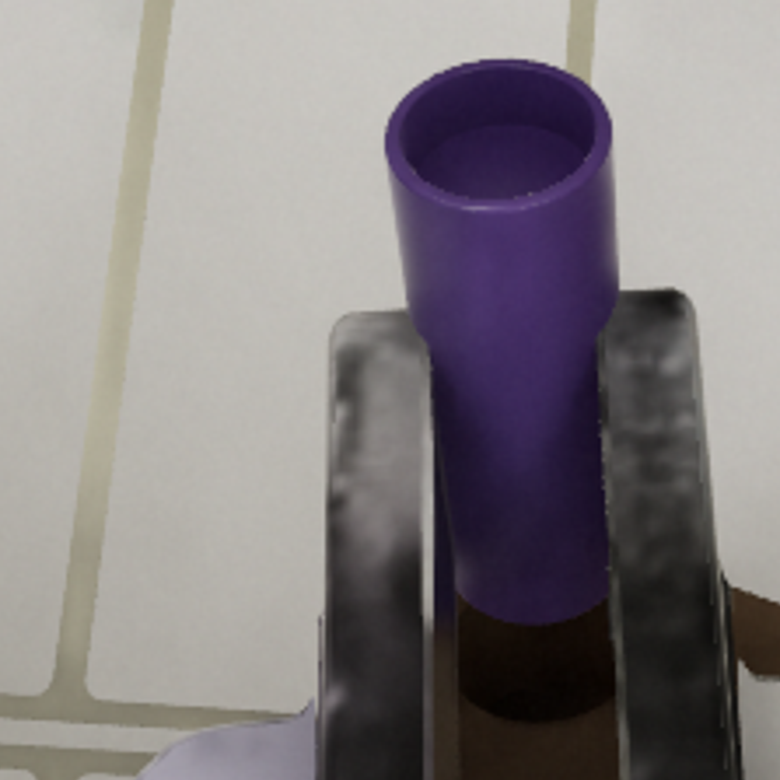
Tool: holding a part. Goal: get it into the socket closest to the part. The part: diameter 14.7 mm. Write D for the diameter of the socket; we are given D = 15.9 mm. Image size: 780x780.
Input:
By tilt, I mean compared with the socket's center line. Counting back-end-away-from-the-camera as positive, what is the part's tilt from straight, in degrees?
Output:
-9 degrees
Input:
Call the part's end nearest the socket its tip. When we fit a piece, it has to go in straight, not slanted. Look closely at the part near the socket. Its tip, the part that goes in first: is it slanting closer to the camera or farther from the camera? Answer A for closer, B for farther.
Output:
B
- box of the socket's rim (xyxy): [445, 575, 641, 722]
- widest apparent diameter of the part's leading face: 188 px
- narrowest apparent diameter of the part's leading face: 152 px
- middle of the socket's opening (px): [543, 646]
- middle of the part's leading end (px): [537, 547]
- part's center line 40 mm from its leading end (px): [502, 176]
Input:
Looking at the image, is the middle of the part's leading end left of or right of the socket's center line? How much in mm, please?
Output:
right, 0.3 mm
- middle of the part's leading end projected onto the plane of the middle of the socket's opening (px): [546, 640]
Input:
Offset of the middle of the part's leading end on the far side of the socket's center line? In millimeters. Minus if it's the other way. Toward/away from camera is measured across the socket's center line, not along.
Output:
0.6
